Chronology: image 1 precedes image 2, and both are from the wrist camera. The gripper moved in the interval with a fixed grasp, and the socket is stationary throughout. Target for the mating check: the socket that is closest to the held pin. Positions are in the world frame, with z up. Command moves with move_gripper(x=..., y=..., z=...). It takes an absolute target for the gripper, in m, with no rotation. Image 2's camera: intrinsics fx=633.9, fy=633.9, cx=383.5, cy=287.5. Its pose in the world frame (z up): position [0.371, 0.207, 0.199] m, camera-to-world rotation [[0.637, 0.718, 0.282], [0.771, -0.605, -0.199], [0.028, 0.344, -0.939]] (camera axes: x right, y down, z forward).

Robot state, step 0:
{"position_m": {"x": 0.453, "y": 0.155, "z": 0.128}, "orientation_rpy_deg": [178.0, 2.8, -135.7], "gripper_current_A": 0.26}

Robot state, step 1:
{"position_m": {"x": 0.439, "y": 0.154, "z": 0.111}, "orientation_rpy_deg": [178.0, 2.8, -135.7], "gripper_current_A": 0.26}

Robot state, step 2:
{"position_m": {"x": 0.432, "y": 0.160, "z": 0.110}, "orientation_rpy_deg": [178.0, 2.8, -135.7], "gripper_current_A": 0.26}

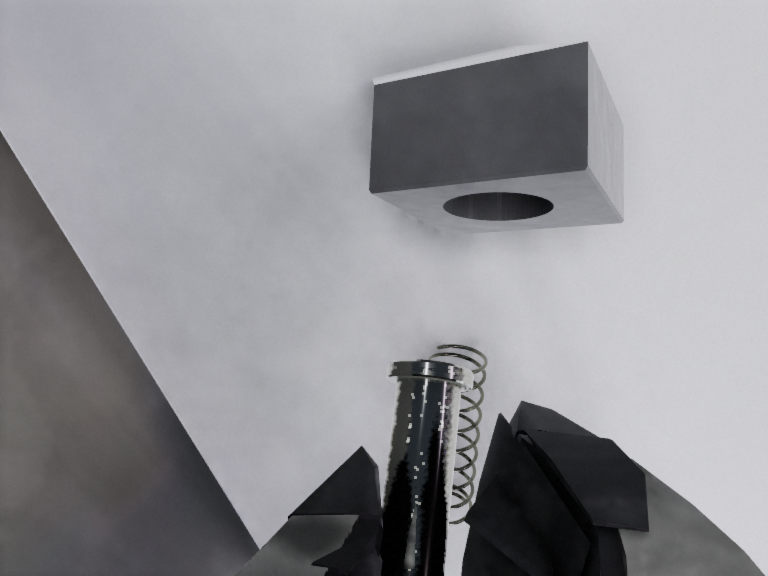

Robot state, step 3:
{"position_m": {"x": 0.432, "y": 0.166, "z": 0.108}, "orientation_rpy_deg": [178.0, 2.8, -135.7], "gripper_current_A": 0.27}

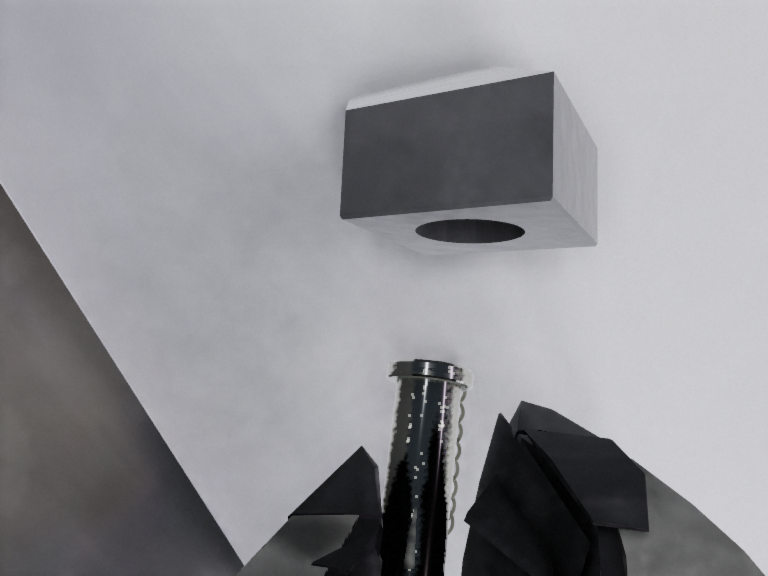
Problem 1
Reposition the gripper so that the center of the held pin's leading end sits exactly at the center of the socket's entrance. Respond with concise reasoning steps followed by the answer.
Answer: Now at {"x": 0.432, "y": 0.166, "z": 0.108}
Move by {"x": -0.012, "y": 0.020, "z": -0.011}
x: 0.432 - 0.012 = 0.420
y: 0.166 + 0.020 = 0.186
z: 0.108 - 0.011 = 0.097
=> move_gripper(x=0.420, y=0.186, z=0.097)
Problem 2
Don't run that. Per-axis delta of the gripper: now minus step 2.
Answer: {"x": 0.000, "y": 0.006, "z": -0.002}
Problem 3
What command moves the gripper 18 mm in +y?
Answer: move_gripper(x=0.432, y=0.184, z=0.108)
